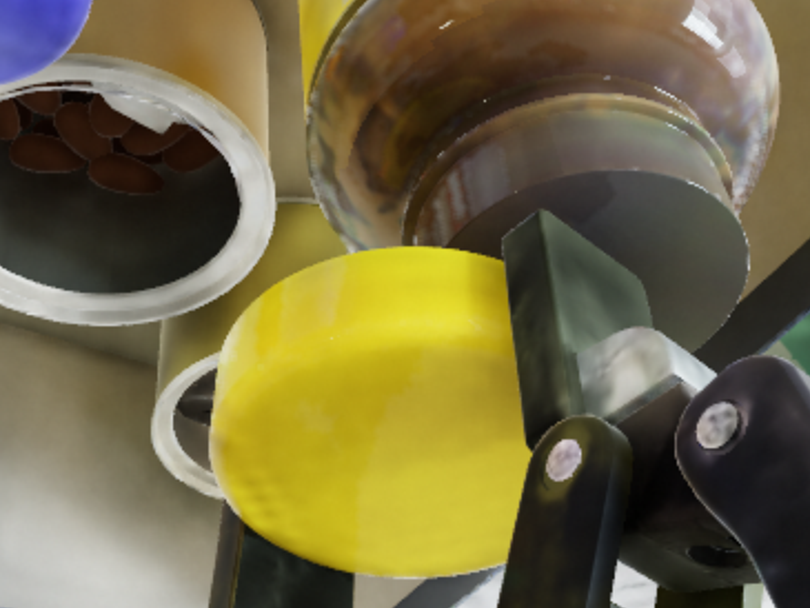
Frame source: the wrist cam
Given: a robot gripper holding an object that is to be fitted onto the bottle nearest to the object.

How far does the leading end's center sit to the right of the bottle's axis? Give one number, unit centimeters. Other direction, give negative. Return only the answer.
-2.82
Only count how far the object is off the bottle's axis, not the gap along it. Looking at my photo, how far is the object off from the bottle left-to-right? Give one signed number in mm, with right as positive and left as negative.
-28.2 mm
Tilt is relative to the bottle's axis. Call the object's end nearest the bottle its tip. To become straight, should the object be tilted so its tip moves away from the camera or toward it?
It should be tilted so its tip moves toward the camera.
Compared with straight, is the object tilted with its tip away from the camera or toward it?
It's tilted with its tip away from the camera.
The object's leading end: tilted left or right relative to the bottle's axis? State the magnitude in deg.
Right, 5°
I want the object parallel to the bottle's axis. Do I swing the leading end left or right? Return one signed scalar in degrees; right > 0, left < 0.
-5
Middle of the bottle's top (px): (588, 296)
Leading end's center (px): (411, 388)
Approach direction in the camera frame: [-0.10, -0.71, 0.70]
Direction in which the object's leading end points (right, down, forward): [-0.01, -0.69, 0.72]
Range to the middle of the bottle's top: 17.3 cm
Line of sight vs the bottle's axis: 49°
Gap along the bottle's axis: 1.04 cm
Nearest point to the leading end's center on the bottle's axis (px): (603, 349)
